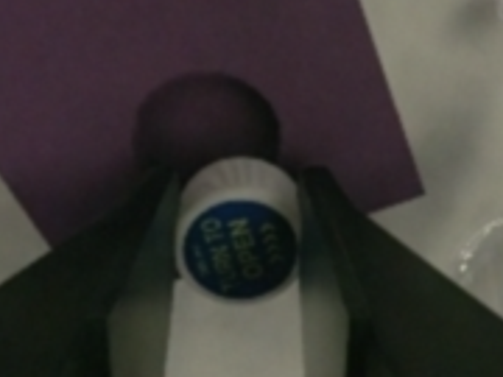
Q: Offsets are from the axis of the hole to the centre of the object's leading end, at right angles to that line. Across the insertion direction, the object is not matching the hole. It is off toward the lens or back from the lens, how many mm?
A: Back from the lens, 17 mm.
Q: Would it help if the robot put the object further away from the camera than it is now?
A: No
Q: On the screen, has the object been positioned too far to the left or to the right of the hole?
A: It has been positioned too far to the right.
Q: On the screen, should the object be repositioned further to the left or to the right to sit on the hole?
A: It should be repositioned further to the left.
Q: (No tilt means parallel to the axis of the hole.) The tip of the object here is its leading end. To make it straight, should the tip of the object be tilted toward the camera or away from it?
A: The tip should be tilted 6.0° toward the camera.
